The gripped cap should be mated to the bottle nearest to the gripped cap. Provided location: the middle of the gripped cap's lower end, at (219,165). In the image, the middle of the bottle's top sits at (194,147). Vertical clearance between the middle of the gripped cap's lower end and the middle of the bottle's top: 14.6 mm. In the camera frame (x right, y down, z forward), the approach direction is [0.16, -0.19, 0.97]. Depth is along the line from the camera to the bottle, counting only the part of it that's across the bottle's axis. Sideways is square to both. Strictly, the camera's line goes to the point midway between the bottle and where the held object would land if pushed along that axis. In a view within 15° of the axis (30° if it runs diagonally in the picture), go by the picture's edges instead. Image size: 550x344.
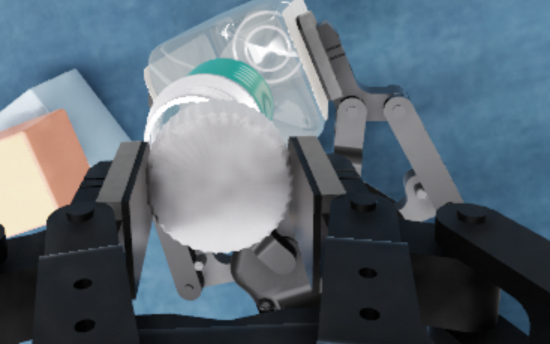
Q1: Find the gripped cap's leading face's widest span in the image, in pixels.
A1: 141 px

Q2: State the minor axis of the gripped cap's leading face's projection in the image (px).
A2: 132 px

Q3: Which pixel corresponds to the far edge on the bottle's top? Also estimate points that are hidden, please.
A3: (169,189)

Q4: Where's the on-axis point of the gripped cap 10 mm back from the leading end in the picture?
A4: (219,180)

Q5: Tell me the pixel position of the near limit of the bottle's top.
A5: (220,104)

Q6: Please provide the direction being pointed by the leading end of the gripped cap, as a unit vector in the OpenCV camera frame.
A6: [-0.03, -0.20, 0.98]

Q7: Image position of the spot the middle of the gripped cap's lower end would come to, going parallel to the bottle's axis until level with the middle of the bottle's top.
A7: (228,148)

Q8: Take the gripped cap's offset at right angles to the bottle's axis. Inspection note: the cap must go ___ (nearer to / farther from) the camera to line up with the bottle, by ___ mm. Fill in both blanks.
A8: Farther from, 5.3 mm

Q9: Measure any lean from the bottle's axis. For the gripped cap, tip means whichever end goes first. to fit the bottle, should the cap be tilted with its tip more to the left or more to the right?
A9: right

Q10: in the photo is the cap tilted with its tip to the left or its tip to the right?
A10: left

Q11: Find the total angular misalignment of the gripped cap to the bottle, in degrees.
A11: 10.9°
